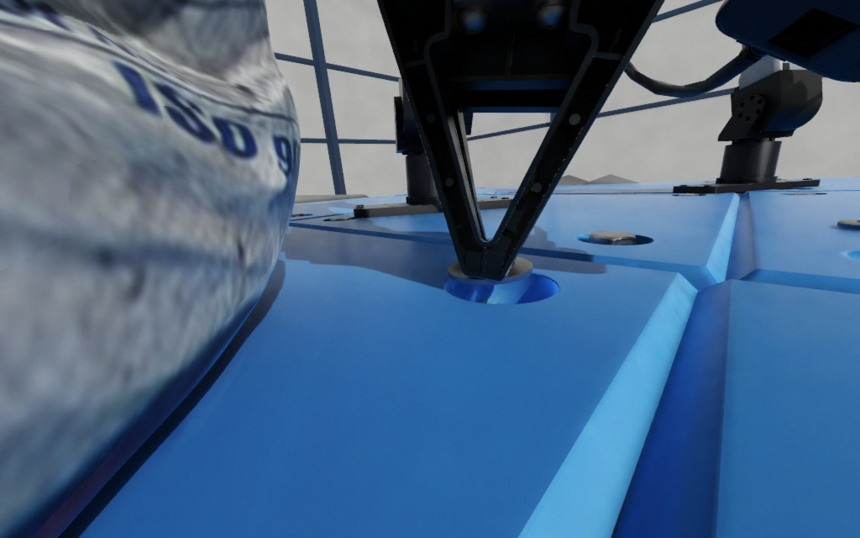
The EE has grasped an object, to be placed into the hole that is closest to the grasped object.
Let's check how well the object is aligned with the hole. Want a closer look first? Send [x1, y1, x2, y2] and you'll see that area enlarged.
[350, 150, 610, 410]
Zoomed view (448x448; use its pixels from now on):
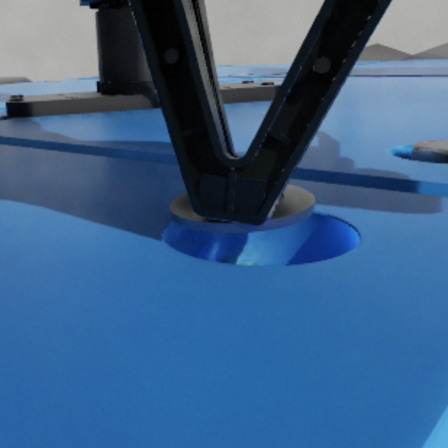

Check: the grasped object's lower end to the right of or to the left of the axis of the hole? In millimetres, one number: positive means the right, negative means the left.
-4

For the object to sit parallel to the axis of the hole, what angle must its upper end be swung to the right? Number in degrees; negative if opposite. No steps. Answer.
3

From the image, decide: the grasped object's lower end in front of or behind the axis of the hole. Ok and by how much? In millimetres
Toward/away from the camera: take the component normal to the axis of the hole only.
1 mm behind

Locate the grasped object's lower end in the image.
(240, 210)

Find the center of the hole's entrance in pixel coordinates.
(258, 230)

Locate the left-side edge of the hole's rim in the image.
(163, 229)

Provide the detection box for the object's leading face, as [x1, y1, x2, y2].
[170, 192, 314, 233]

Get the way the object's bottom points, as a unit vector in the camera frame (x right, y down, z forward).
[0.11, 0.96, 0.26]

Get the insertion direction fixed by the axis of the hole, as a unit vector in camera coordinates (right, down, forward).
[0.05, 0.96, 0.26]

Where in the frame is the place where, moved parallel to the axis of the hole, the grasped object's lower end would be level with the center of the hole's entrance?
(240, 229)
